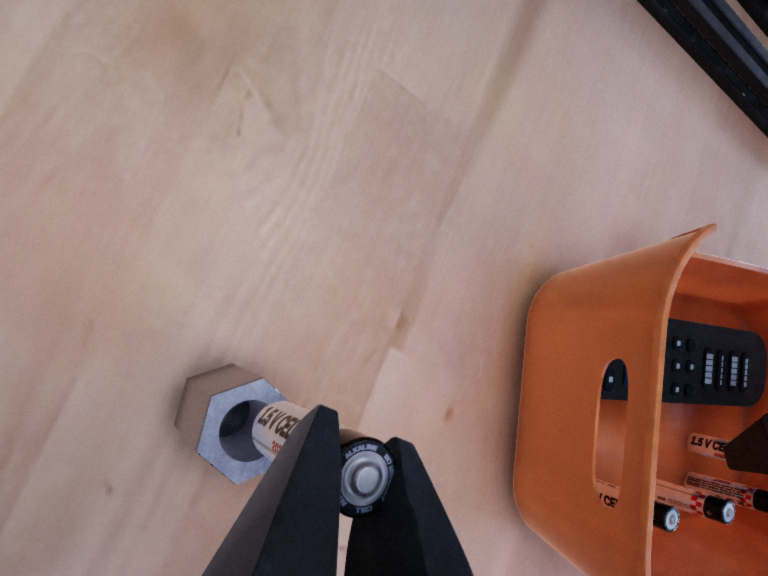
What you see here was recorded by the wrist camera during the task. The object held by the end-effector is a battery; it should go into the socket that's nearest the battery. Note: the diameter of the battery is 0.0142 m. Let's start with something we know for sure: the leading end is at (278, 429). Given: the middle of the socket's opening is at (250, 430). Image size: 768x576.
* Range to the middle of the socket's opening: 16.7 cm
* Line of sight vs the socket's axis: 21 degrees
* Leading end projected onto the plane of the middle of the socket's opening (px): (259, 416)
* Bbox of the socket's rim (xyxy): [218, 400, 279, 462]
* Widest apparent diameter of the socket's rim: 65 px
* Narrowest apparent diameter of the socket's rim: 57 px
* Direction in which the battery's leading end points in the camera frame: [-0.47, 0.04, 0.88]
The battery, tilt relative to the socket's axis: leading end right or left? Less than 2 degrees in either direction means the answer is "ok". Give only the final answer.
ok
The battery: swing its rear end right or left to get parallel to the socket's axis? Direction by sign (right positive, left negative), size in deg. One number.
+1
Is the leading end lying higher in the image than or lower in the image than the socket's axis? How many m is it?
Higher, 0.0036 m
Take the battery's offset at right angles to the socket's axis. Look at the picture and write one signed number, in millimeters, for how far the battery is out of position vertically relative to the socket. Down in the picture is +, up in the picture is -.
-3.6 mm
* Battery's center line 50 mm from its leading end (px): (367, 479)
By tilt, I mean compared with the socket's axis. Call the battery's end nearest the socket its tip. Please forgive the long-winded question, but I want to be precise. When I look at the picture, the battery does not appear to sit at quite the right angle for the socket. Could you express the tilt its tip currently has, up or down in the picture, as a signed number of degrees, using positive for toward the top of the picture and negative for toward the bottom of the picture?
-2°
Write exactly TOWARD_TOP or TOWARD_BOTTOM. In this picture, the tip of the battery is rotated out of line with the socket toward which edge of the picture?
TOWARD_BOTTOM
